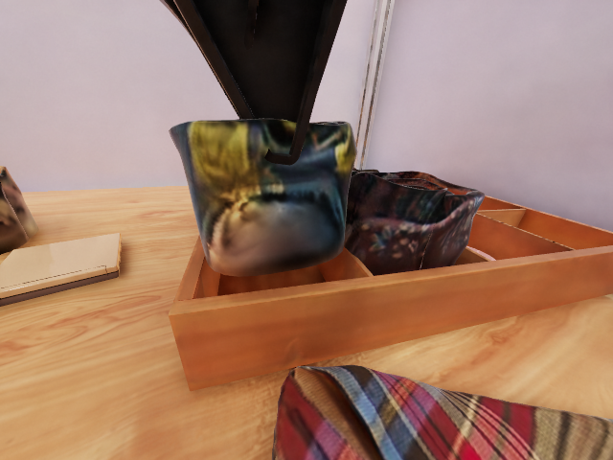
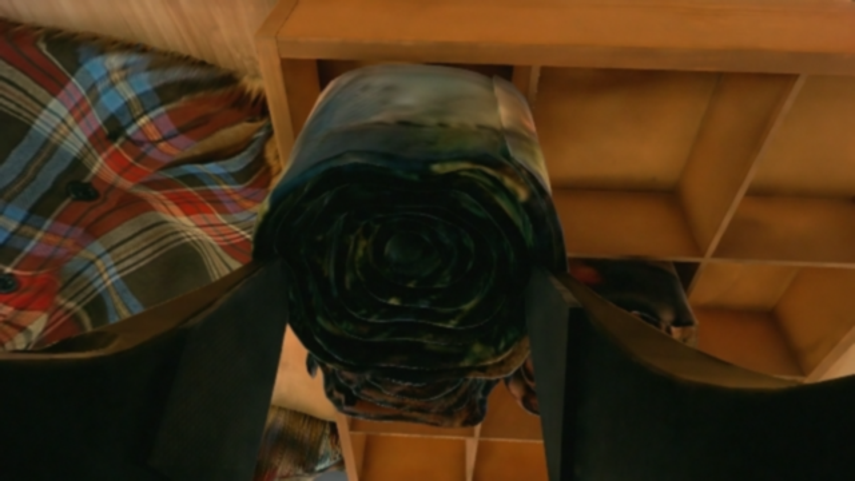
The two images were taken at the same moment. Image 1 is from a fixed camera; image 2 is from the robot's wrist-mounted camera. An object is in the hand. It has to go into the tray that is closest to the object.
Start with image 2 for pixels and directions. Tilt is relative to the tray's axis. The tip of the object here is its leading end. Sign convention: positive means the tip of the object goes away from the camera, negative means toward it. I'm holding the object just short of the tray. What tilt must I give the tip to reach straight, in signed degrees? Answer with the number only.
-5

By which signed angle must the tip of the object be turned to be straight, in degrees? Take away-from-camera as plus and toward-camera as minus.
-5°

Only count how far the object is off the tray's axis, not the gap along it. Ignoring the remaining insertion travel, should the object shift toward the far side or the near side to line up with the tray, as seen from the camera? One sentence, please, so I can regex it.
It should shift toward the far side.

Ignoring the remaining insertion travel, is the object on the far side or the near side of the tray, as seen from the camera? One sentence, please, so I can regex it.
It is on the near side.

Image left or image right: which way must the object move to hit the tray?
Image left

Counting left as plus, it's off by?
-5.7 mm
